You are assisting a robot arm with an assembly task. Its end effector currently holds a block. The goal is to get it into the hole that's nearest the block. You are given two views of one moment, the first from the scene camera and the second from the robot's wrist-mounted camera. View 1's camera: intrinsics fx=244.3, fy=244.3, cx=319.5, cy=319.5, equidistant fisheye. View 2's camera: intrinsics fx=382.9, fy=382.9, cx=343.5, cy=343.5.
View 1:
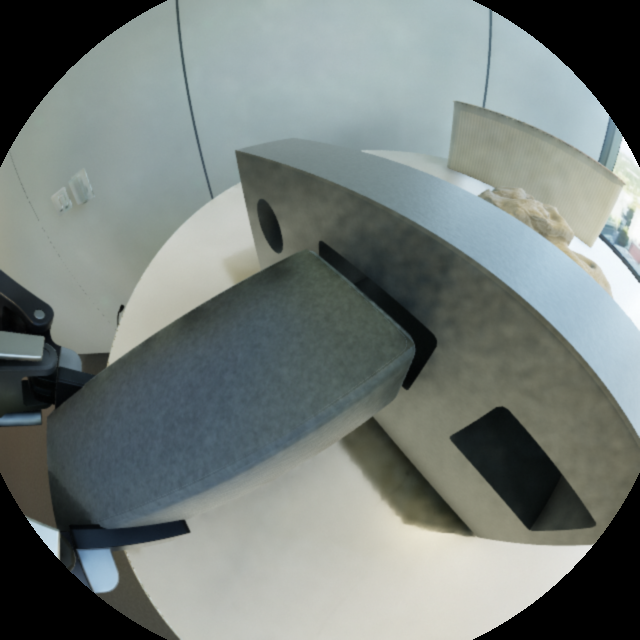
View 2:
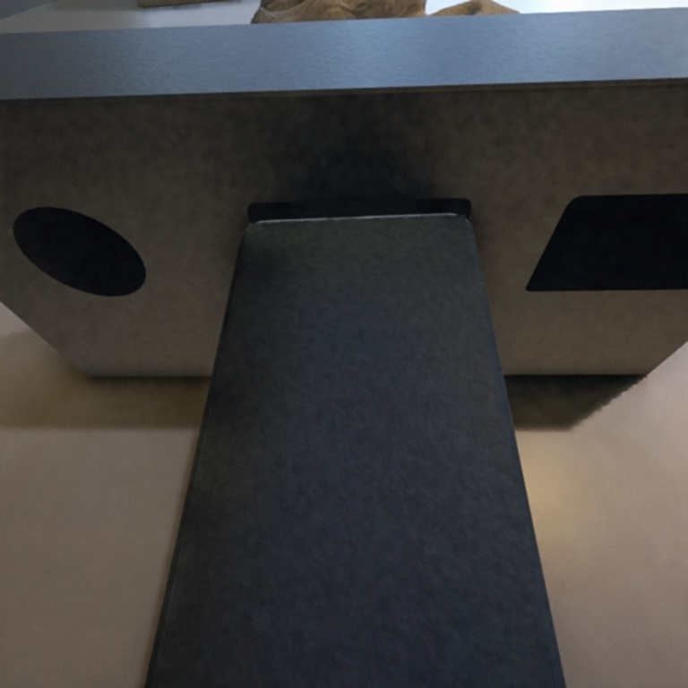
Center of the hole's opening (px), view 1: (364, 314)
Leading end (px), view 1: (358, 317)
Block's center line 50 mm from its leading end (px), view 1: (217, 403)
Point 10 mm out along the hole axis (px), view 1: (338, 328)
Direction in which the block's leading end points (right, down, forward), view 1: [0.83, -0.50, 0.25]
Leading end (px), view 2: (358, 258)
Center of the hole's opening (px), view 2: (358, 252)
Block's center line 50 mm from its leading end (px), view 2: (357, 464)
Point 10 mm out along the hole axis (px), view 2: (358, 281)
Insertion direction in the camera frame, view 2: [0.02, -0.82, 0.58]
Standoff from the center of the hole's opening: 2 mm
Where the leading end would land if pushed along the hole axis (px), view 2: (358, 252)
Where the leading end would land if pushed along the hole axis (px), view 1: (364, 313)

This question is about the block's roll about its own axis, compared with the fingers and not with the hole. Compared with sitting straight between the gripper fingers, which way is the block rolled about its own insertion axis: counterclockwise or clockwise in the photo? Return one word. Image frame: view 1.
counterclockwise

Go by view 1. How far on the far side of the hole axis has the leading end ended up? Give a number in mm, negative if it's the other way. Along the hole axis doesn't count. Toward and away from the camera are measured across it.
0

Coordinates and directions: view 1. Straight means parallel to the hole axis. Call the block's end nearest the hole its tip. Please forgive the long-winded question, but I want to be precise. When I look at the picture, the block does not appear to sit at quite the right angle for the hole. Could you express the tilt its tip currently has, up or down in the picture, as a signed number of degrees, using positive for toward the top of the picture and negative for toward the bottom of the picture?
+2°

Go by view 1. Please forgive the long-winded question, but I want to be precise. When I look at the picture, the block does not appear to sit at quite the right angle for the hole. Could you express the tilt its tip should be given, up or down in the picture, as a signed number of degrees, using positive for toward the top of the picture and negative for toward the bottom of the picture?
-2°

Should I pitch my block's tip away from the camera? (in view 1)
Yes.

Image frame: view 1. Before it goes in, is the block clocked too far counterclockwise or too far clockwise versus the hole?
counterclockwise

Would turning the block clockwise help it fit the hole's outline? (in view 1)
Yes.
